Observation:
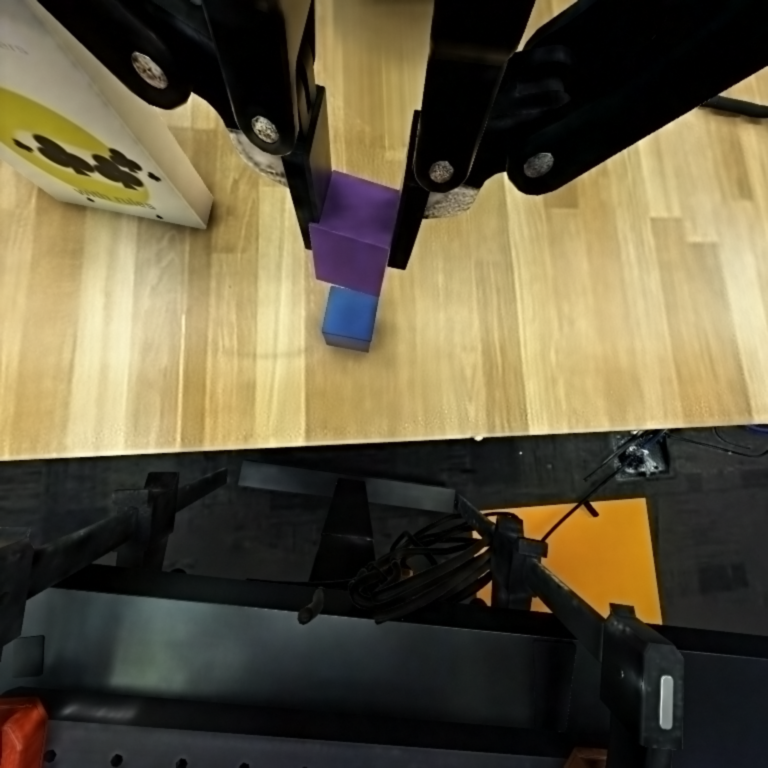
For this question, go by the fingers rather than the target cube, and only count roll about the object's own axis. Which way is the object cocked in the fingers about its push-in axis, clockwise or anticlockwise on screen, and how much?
clockwise, 6°
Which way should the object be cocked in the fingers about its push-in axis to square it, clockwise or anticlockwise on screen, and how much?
anticlockwise, 6°
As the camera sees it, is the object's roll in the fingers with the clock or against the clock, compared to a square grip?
with the clock
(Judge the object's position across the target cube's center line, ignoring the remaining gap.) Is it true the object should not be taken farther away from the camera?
Yes
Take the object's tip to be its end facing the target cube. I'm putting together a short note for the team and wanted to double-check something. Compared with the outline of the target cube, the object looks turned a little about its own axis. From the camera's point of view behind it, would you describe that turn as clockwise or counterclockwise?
Clockwise
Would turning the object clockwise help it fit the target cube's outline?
No.
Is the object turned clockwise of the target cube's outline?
Yes.
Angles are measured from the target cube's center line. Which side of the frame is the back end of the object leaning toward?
Right
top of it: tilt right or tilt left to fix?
left
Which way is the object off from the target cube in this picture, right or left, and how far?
Right, 2.5 mm
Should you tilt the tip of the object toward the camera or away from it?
away
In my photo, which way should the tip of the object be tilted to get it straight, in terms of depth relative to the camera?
Away from the camera
